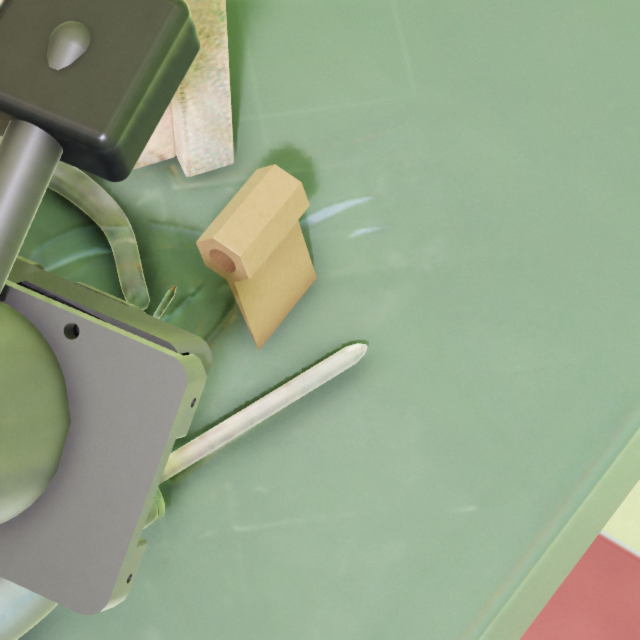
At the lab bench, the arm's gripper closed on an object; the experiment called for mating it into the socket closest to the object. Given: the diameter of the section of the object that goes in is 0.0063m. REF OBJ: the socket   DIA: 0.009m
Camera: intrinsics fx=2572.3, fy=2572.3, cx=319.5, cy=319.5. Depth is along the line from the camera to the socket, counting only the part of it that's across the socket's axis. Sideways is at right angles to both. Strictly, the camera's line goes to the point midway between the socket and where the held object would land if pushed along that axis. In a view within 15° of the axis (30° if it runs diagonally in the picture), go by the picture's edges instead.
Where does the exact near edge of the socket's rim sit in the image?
[227, 255]

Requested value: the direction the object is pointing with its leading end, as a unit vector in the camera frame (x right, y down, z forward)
[0.46, -0.77, 0.44]

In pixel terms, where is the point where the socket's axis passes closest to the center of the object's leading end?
[190, 299]

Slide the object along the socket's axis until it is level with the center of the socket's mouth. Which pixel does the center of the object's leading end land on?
[207, 247]

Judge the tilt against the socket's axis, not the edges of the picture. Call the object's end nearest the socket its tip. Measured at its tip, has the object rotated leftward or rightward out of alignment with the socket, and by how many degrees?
Leftward, 7°

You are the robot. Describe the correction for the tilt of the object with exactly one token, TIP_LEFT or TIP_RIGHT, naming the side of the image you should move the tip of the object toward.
TIP_RIGHT

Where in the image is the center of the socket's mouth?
[222, 260]

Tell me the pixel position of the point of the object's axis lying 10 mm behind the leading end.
[157, 314]

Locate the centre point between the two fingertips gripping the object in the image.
[120, 380]

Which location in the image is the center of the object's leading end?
[175, 286]

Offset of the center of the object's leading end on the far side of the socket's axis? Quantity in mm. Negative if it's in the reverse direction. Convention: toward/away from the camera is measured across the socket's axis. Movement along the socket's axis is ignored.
-0.4

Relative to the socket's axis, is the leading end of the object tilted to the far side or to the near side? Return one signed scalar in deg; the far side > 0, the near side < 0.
-1

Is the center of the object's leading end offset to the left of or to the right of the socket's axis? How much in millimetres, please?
left, 5.5 mm
